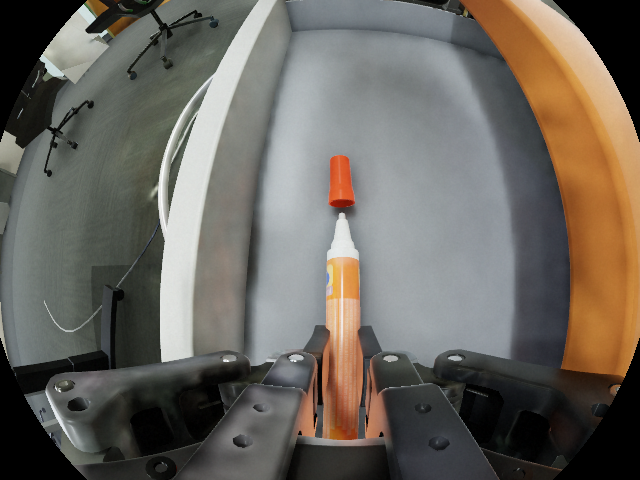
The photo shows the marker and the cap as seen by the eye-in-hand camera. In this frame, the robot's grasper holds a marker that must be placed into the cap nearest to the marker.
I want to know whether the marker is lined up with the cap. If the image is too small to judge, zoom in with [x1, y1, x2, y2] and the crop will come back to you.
[300, 190, 400, 290]
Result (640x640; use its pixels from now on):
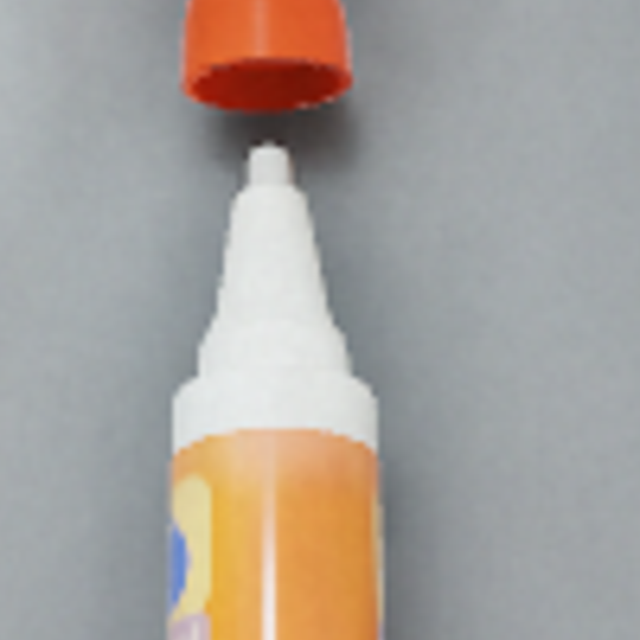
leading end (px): (269, 151)
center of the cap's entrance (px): (267, 86)
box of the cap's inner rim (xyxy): [192, 60, 343, 109]
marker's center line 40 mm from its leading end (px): (275, 606)
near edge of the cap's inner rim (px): (266, 60)
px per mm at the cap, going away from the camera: 3.8
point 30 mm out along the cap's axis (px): (280, 443)
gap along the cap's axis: 4.4 mm
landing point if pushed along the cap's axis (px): (267, 102)

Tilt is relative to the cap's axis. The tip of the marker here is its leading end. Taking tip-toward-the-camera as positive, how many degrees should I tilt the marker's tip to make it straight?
16 degrees

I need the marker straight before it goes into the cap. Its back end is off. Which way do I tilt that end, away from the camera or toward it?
Away from the camera.

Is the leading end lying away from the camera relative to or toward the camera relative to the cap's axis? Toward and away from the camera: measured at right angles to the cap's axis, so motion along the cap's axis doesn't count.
away

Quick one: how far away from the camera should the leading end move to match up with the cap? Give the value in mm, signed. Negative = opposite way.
-4.4
